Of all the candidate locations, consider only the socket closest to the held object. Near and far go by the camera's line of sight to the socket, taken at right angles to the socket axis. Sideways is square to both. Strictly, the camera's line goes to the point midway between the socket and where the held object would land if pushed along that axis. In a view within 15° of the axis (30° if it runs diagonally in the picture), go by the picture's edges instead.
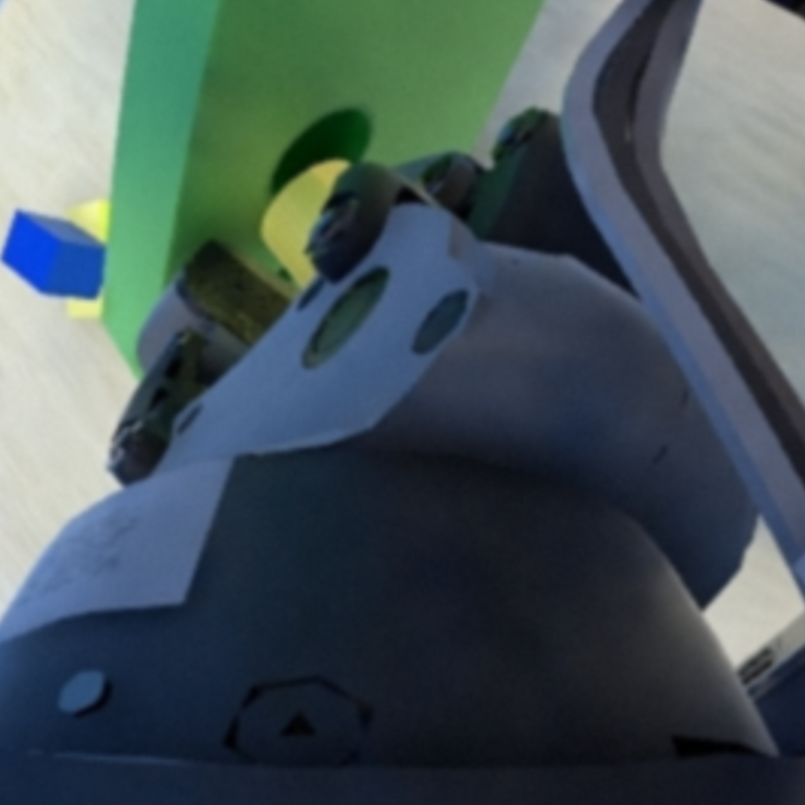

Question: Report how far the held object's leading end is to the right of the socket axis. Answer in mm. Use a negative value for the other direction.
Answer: -9.6

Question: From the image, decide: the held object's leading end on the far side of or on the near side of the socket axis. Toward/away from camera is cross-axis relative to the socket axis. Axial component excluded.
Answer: far side

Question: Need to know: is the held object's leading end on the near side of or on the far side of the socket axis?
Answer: far side

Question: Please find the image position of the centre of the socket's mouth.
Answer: (322, 160)

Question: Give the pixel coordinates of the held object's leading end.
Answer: (309, 205)

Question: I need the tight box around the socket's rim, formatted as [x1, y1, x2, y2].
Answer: [270, 109, 370, 207]

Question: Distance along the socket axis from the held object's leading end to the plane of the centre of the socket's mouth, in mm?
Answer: 0.7 mm

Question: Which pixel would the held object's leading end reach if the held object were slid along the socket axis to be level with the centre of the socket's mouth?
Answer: (307, 203)

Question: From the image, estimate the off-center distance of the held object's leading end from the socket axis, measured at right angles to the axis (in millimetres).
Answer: 14.7 mm
